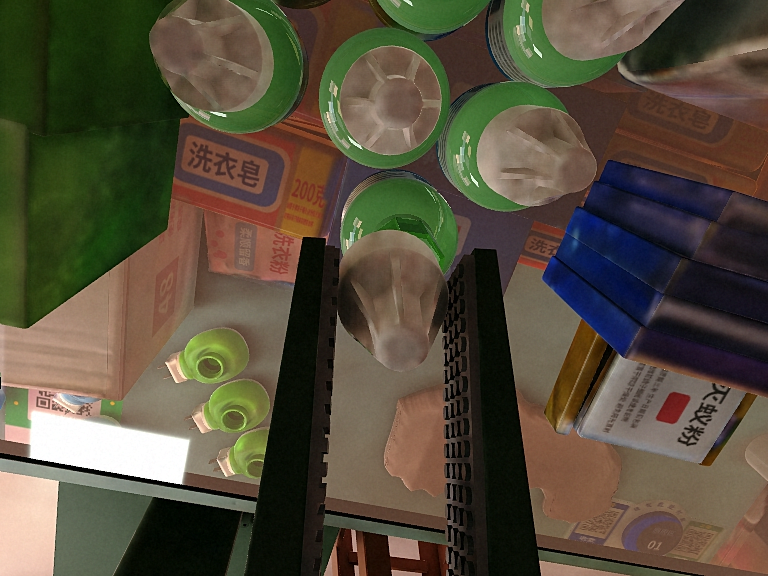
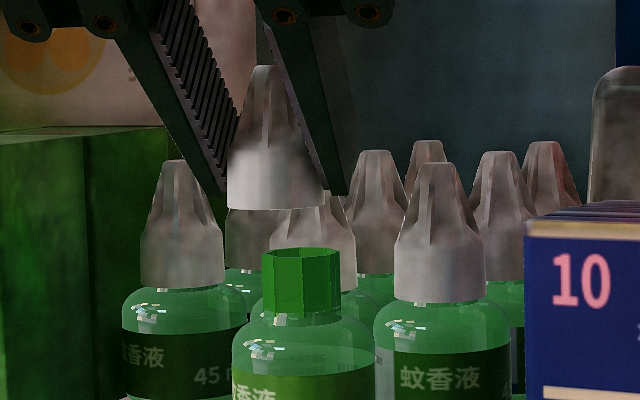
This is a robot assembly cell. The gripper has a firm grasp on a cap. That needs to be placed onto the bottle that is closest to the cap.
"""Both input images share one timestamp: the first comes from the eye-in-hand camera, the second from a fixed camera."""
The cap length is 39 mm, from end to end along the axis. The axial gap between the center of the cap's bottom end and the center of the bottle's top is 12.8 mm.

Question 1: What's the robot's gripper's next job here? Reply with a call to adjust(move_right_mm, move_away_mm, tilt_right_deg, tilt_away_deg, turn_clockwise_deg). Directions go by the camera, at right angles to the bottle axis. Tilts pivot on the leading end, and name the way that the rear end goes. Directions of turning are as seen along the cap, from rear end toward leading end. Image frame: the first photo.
adjust(6.2, 2.3, 0, 2, 0)
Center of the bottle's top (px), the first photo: (408,266)
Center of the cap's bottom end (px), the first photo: (388,280)
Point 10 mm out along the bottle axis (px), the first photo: (412,278)
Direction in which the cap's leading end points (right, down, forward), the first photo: [-0.06, -0.35, 0.94]
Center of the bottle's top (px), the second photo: (300,252)
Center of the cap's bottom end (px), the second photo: (276,206)
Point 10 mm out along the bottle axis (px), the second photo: (299,216)
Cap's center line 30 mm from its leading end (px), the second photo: (272,98)
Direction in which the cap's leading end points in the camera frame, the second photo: [0.03, 1.00, 0.08]
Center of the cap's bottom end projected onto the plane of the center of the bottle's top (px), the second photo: (277,252)
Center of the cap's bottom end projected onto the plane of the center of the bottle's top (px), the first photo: (385,264)
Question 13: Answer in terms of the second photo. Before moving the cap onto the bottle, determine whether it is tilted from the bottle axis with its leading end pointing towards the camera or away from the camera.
Towards
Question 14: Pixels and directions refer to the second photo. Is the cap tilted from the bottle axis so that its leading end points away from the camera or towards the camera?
Towards
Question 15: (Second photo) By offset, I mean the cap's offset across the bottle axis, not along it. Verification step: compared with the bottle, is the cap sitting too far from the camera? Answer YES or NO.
YES
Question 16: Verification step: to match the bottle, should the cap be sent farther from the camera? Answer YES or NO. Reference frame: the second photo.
NO
